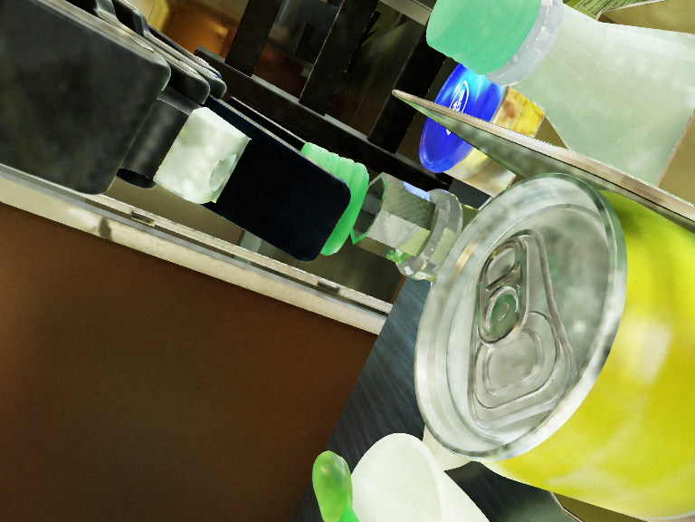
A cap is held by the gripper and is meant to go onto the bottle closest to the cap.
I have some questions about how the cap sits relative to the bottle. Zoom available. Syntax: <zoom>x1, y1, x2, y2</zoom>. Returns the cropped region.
<zoom>270, 170, 440, 340</zoom>
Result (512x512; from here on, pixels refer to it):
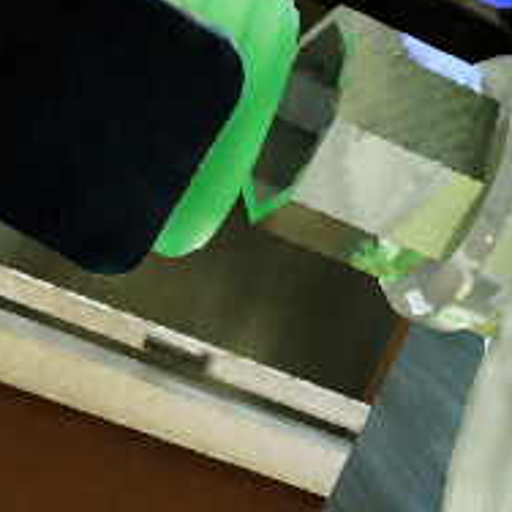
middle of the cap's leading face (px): [243, 128]
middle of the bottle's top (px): [295, 114]
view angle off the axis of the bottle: 73 deg
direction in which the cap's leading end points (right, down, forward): [0.91, 0.36, 0.20]
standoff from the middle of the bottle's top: 0.32 cm
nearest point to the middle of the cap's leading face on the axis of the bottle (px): [264, 99]
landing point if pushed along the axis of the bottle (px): [275, 142]
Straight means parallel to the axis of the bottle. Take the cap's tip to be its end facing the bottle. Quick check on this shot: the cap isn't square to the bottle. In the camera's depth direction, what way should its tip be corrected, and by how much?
Away from the camera, 6°
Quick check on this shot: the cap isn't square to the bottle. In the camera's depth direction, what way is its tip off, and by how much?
Toward the camera, 6°
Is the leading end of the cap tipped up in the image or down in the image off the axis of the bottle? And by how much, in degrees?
1 deg up
